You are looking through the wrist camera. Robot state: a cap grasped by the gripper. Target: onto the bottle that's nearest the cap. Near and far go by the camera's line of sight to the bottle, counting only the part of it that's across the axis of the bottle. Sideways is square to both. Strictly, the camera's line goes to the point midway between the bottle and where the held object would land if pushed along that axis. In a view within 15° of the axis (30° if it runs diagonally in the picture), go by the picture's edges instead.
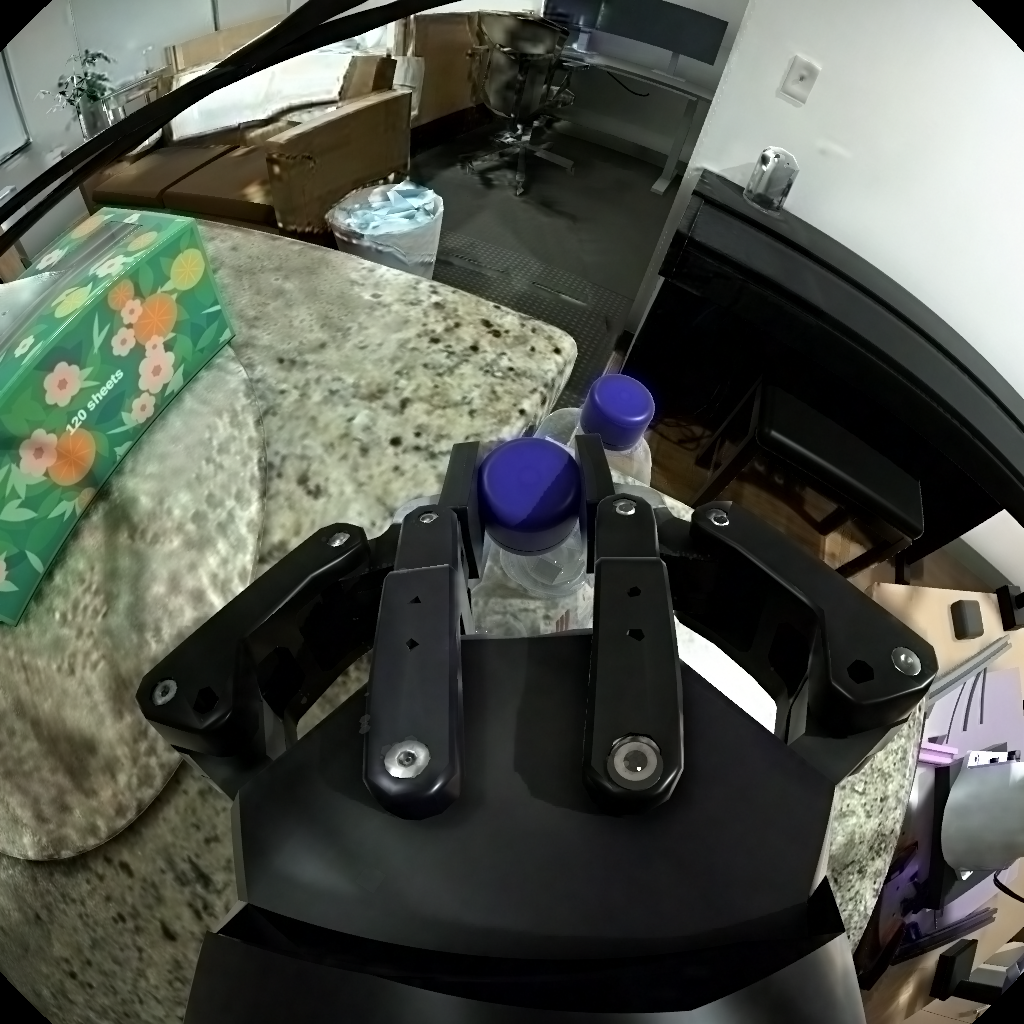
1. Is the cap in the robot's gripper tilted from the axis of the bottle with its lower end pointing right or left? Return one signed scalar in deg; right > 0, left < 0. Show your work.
Lower end at [529, 511]
20 mm back along its center line: [528, 477]
If it were straight, that would be at [541, 477]
The difference has a component of 11.7 px left
At about 3.78 px/mm, that's 11.7 / 3.78 = 3.1 mm
Its top leans asin(3.1 / 20) = 9° that way, so its lower end points right
So: +9
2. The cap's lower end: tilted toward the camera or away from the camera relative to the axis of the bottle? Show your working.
Lower end at [529, 511]
20 mm back along its center line: [528, 477]
If it were straight, that would be at [541, 477]
The difference has a component of 4.7 px toward the camera
At about 3.2 px/mm, that's 4.7 / 3.2 = 1.5 mm
Its top leans asin(1.5 / 20) = 4° that way, so its lower end points away from the camera
So: away
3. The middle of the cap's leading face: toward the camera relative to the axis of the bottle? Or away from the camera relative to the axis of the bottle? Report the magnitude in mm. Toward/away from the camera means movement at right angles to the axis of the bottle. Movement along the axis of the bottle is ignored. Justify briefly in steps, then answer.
Lower end at [529, 511], bottle at [563, 536]
Gap along the axis ≈ 17.7 mm
Pushed straight on, it lands at [521, 535]
Its miss has a component of 17.1 px toward the camera
Scale that way ≈ 2.66 px/mm
Offset = 17.1 / 2.66 = 6.4 mm
So: toward, 6.4 mm
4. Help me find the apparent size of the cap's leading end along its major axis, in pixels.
97 px
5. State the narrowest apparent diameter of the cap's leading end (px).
86 px
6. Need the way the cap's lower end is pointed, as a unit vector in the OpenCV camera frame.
[0.04, 0.45, 0.89]
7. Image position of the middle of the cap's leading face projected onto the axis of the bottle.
[576, 513]
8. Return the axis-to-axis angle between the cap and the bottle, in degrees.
10°
